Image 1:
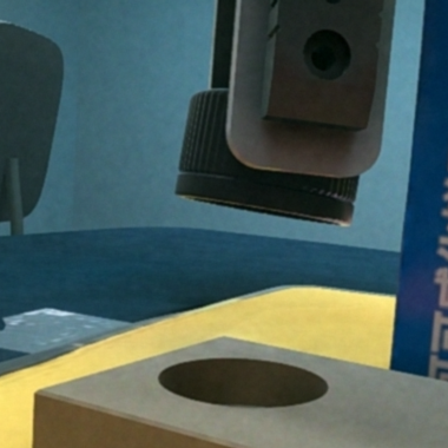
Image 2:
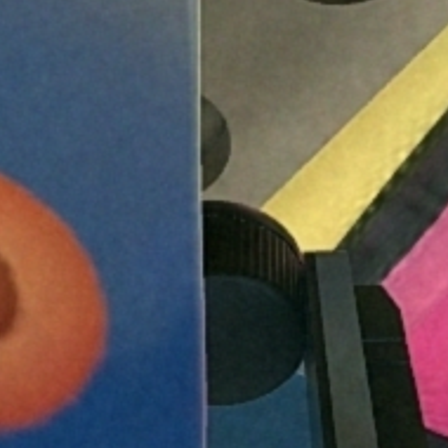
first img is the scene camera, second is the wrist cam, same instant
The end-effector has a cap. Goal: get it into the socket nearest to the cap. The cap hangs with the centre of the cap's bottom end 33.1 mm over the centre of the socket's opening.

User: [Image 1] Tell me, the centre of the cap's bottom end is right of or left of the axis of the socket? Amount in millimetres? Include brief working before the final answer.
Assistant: Leading end at (263, 211), socket at (244, 380)
Gap along the axis ≈ 33.1 mm
Pushed straight in, it lands at (249, 398)
Its miss has a component of 5.9 px right
Scale that way ≈ 5.46 px/mm
Offset = 5.9 / 5.46 = 1.1 mm
Answer: 1.1 mm right

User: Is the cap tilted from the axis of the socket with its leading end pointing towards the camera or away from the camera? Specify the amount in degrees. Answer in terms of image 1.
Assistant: 5° towards

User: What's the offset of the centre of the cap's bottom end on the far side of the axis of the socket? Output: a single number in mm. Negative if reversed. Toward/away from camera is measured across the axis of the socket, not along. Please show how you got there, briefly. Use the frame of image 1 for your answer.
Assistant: Image 1: leading end at (263, 211), socket at (244, 380)
Image 2: leading end at (214, 270), socket at (149, 146)
Let g be the gap along the axis, d the offset away from image 1's camera, and s the offset to the right in image 1
s ≈ 1.1 mm
In image 1 it looks 28.6 mm out along the axis: 0.96 g + 0.28 d = 28.6
In image 2 it looks 11.3 mm across the axis (right is positive): -1.0 d + 0.06 s = 11.3
Solving: g = 33.1 mm, d = -11.2 mm
Answer: -11.2
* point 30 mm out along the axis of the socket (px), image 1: (256, 224)
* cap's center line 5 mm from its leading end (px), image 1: (268, 182)
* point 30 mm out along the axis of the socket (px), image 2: (147, 257)
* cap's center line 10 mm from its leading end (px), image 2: (212, 312)
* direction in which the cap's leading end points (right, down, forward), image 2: [0.02, -0.53, 0.85]
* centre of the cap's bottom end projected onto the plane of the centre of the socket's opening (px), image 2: (206, 146)

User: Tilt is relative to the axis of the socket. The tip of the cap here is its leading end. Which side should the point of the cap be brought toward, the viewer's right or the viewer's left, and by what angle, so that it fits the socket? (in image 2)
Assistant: The viewer's left, 4°

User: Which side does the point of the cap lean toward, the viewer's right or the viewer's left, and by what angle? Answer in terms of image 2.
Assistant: The viewer's right, 4°

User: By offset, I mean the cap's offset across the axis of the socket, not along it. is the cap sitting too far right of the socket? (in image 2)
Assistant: yes

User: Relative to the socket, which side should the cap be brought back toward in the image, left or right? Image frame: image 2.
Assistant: Left
